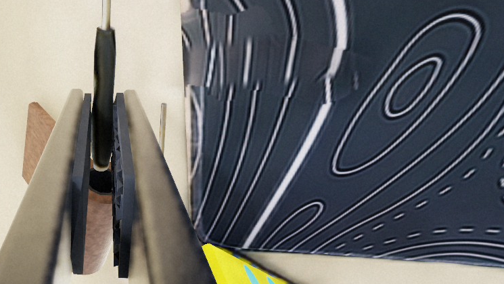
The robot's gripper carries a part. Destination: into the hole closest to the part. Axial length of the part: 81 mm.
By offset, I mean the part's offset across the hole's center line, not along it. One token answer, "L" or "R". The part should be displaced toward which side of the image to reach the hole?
R
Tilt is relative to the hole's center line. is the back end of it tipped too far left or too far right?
left
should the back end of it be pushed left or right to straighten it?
right
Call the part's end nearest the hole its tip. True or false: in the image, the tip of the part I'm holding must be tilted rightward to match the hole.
False
